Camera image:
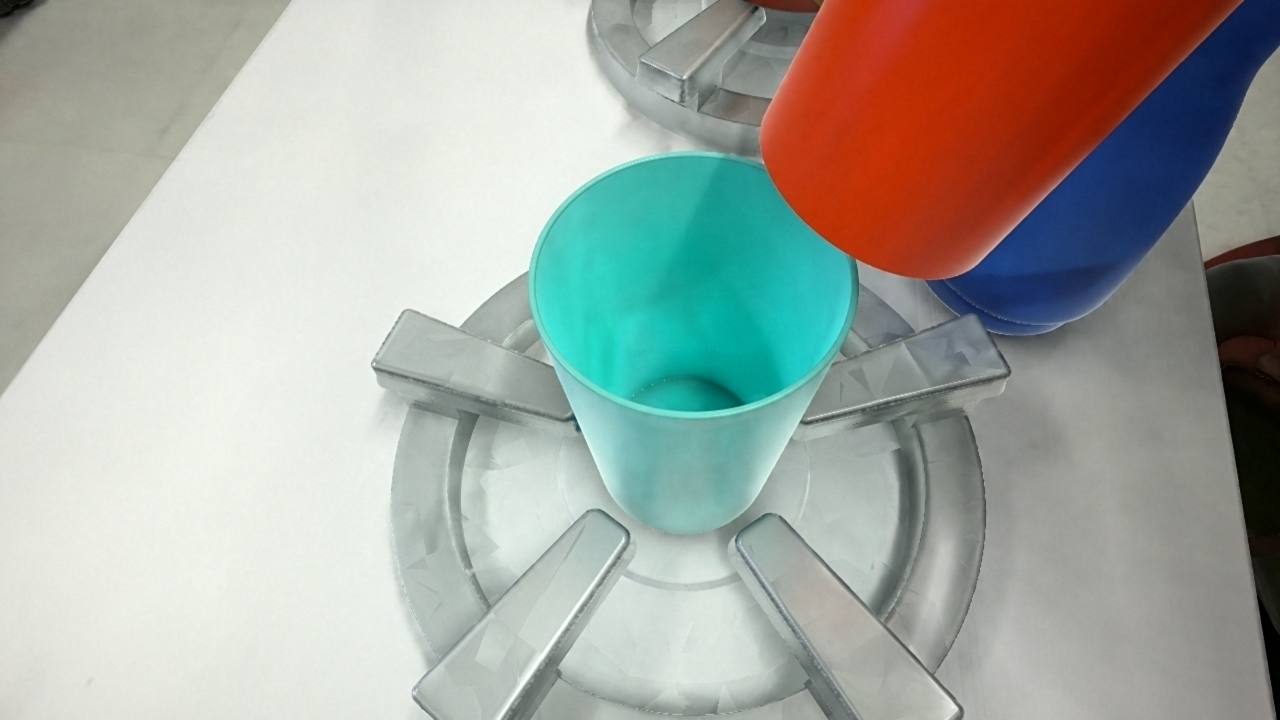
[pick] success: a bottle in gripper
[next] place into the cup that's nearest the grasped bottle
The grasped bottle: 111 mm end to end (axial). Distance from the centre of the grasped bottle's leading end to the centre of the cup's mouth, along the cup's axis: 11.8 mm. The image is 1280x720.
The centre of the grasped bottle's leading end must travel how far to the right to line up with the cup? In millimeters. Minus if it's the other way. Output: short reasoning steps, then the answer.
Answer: Leading end at (876, 178), cup at (691, 269)
Gap along the axis ≈ 11.8 mm
Pushed straight in, it lands at (857, 234)
Its miss has a component of 156.0 px to the right
Scale that way ≈ 6.93 px/mm
Offset = 156.0 / 6.93 = 22.5 mm
Answer: -22.5

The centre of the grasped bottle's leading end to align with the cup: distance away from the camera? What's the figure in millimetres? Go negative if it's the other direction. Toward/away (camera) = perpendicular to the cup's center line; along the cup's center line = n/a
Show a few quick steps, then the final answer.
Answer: Leading end at (876, 178), cup at (691, 269)
Gap along the axis ≈ 11.8 mm
Pushed straight in, it lands at (857, 234)
Its miss has a component of 62.1 px further from the camera
Scale that way ≈ 5.42 px/mm
Offset = 62.1 / 5.42 = 11.5 mm
Answer: -11.5

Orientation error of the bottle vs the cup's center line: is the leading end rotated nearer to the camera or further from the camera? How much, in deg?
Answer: 8° nearer

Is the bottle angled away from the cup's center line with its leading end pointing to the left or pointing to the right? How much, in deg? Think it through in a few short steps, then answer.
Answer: Leading end at (876, 178)
20 mm back along its center line: (972, 50)
If it were straight, that would be at (919, 50)
The difference has a component of 55.7 px to the right
At about 9.3 px/mm, that's 55.7 / 9.3 = 6.0 mm
Its tail end leans asin(6.0 / 20) = 17° that way, so its leading end points to the left
Answer: 17° left
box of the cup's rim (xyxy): [534, 155, 851, 410]
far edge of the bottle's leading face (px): (878, 103)
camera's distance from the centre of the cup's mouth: 11.0 cm
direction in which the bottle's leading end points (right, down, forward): [-0.29, 0.53, 0.80]
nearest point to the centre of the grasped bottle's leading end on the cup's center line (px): (693, 215)
